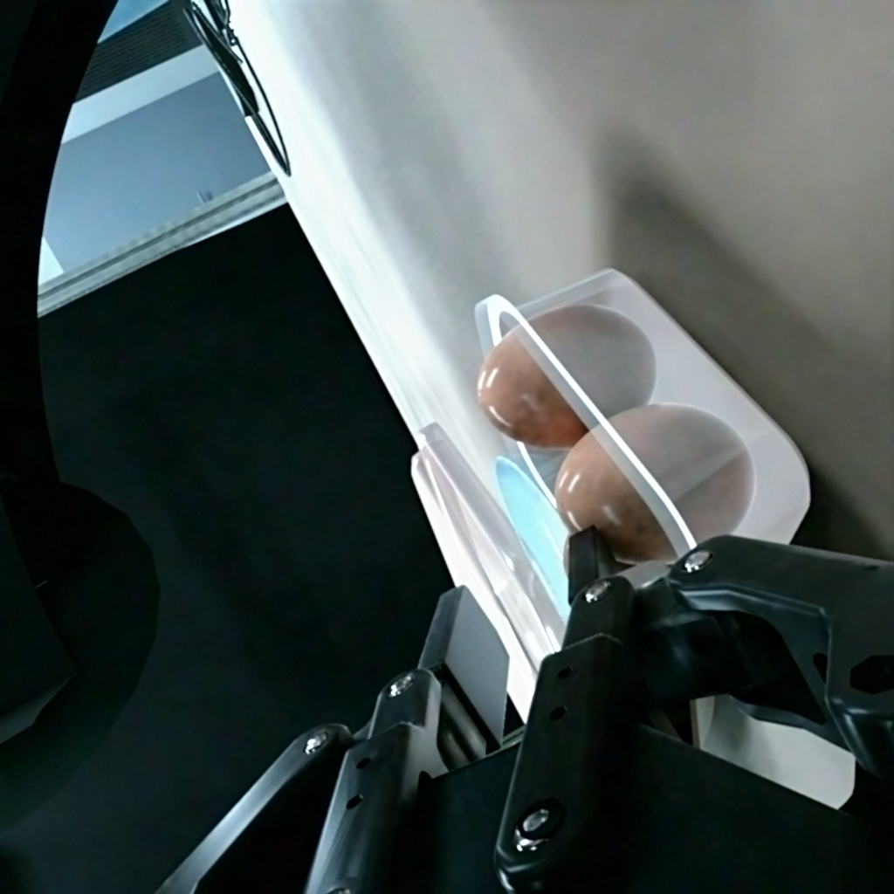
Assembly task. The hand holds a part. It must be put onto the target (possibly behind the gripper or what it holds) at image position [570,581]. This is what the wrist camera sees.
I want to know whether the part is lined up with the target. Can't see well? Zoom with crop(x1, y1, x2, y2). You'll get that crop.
crop(240, 350, 780, 890)
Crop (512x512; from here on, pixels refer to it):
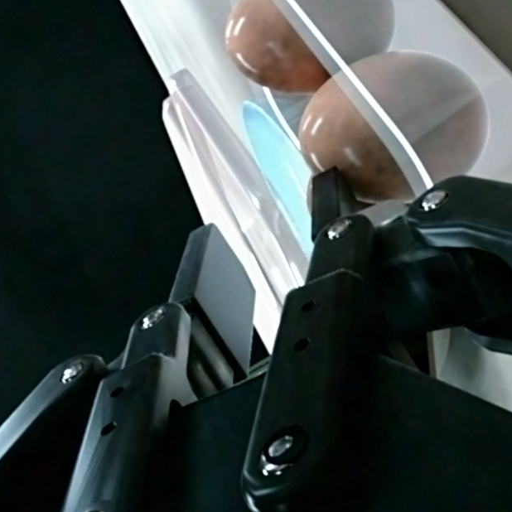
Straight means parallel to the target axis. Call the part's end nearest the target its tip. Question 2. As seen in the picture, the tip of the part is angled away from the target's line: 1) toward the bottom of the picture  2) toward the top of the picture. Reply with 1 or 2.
1
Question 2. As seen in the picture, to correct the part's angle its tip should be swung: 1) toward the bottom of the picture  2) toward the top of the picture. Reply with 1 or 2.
2
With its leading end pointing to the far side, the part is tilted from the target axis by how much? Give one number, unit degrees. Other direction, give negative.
3
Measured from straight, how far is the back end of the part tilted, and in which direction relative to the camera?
3°, toward the camera
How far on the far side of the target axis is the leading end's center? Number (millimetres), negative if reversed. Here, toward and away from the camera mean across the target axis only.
0
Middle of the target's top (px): (313, 219)
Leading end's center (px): (268, 246)
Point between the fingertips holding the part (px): (283, 234)
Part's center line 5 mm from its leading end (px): (254, 253)
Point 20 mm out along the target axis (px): (258, 250)
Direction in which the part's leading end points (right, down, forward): [0.90, -0.41, 0.13]
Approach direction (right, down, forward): [0.88, -0.47, 0.10]
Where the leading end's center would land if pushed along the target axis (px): (314, 220)
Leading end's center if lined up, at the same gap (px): (268, 245)
